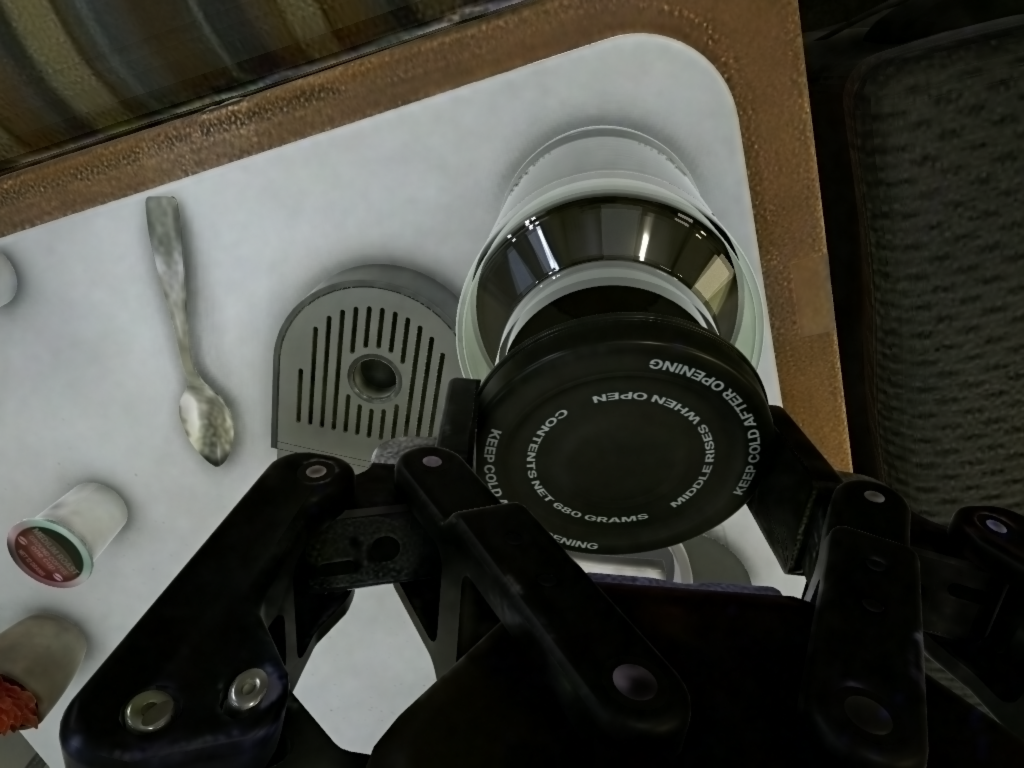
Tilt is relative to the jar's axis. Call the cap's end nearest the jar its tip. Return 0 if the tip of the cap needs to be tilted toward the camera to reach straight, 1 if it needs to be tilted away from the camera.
1
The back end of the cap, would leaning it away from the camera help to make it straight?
No
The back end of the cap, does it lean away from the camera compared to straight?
Yes
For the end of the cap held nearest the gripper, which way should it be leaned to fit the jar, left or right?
left
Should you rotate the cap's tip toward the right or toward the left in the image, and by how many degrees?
Toward the right, 3°
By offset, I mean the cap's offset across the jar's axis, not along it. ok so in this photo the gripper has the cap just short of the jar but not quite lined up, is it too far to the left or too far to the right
too far to the right
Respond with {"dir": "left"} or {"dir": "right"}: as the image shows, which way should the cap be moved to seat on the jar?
{"dir": "left"}
